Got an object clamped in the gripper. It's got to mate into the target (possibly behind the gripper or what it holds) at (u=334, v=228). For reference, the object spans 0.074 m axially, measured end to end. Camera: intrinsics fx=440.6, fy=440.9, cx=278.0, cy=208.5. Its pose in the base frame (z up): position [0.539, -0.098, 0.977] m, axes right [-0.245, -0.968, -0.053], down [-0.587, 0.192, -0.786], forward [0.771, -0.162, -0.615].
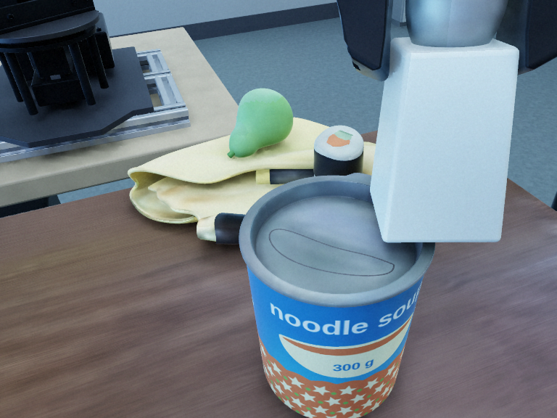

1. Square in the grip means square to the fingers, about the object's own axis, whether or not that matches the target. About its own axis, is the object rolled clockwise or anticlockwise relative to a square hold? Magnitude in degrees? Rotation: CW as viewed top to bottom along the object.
anticlockwise, 9°
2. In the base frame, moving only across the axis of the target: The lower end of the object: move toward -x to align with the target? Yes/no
no
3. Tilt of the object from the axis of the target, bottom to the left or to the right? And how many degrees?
right, 2°
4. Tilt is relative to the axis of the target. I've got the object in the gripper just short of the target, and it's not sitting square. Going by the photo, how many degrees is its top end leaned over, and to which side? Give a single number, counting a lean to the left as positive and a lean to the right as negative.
2°
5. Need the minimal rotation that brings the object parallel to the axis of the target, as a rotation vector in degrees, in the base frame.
[-3, -9, 0]
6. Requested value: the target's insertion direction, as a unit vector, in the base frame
[0.00, 0.00, -1.00]
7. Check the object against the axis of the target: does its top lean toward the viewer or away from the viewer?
away
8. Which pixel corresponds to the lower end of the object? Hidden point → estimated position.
(427, 214)
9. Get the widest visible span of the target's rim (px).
172 px
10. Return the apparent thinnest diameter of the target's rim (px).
112 px
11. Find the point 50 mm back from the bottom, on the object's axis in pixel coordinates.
(447, 60)
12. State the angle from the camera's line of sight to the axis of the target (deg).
49°
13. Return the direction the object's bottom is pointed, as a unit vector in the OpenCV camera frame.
[0.05, 0.88, 0.47]
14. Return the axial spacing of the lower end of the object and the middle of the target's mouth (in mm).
4.4 mm
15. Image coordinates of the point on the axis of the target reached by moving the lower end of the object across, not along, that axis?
(335, 218)
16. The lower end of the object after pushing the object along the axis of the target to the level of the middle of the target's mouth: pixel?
(425, 224)
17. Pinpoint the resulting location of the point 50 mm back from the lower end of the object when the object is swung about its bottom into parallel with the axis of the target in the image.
(456, 68)
